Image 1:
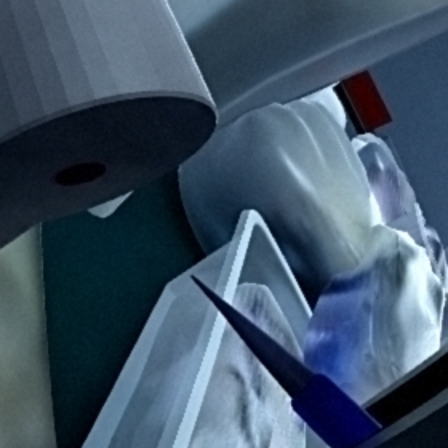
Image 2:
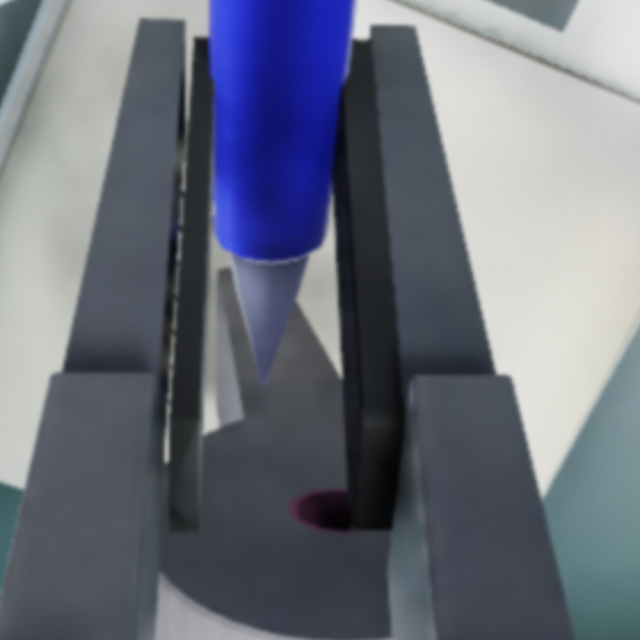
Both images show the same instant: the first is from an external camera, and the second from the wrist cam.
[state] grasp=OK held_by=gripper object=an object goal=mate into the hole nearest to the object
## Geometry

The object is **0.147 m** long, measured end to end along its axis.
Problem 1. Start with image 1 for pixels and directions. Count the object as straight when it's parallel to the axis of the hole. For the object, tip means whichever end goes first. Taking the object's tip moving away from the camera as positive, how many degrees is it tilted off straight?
15°
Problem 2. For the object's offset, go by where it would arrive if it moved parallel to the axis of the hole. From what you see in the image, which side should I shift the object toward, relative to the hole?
The left
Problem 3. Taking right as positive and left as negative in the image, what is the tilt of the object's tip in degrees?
-23°
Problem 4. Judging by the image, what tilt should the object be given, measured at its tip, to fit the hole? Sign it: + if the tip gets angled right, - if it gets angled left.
23°
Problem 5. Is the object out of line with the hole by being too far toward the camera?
No
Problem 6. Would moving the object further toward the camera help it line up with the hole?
Yes
